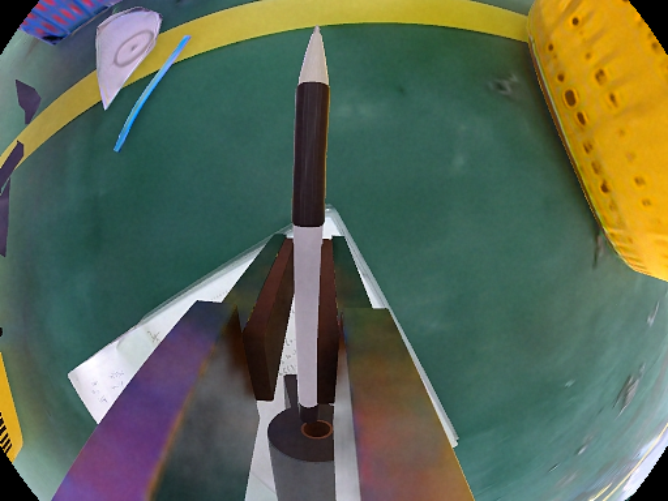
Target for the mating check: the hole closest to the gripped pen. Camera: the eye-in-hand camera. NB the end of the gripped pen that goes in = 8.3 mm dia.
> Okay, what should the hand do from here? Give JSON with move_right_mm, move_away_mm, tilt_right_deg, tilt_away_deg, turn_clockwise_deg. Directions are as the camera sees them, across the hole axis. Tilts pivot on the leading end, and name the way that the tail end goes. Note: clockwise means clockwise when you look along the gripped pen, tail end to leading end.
{"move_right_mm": 3.1, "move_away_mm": 0.5, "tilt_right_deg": 0, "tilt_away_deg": 16, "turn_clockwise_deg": 0}
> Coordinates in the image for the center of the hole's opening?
(316, 428)
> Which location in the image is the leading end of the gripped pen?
(309, 417)
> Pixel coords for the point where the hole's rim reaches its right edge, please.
(330, 428)
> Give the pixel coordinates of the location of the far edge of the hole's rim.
(316, 421)
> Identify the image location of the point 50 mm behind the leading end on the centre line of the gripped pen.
(307, 319)
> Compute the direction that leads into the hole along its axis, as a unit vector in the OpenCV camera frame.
[-0.02, 1.00, 0.02]
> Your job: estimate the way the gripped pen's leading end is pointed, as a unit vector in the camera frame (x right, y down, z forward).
[-0.04, 0.96, 0.29]
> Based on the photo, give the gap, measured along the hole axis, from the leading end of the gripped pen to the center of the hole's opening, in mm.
7 mm
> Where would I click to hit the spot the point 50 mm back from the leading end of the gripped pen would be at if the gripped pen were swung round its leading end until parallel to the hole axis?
(308, 304)
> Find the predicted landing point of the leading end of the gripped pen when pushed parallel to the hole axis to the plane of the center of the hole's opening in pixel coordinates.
(309, 429)
